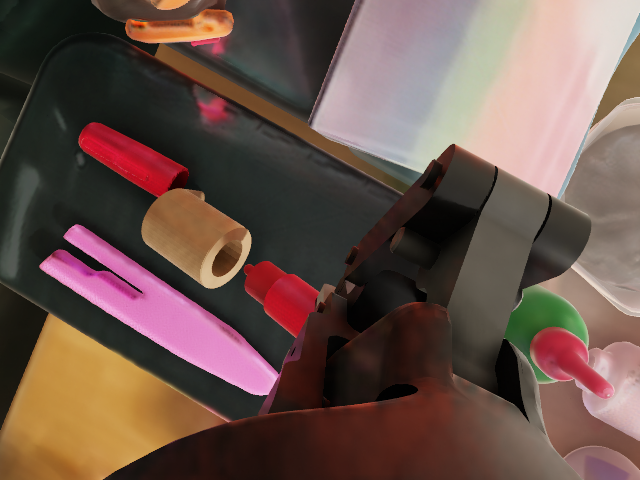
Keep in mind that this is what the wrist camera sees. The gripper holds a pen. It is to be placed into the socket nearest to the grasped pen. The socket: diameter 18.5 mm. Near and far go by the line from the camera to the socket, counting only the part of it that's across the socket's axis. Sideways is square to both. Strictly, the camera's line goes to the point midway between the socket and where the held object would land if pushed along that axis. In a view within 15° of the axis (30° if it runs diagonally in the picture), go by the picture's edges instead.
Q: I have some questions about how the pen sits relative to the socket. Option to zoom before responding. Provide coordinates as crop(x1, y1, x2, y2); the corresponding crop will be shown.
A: crop(190, 150, 360, 320)
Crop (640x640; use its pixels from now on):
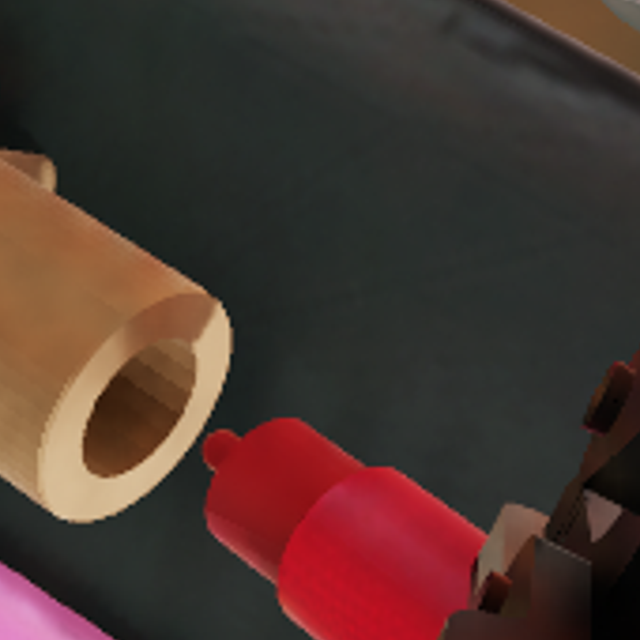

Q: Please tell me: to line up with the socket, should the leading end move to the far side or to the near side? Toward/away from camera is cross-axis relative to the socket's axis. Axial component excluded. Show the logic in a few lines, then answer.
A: Leading end at (209, 441), socket at (141, 408)
Gap along the axis ≈ 11.5 mm
Pushed straight in, it lands at (133, 388)
Its miss has a component of 17.8 px to the near side
Scale that way ≈ 4.5 px/mm
Offset = 17.8 / 4.5 = 4.0 mm
Answer: far side

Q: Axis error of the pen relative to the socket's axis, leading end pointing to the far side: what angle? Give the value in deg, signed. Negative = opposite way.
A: 11

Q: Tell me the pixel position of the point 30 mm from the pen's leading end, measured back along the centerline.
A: (395, 584)

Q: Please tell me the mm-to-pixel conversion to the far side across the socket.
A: 4.4

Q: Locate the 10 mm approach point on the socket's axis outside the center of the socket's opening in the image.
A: (206, 453)

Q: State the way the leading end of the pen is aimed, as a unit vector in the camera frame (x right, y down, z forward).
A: [-0.70, -0.45, 0.55]

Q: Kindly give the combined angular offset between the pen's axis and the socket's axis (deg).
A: 11°
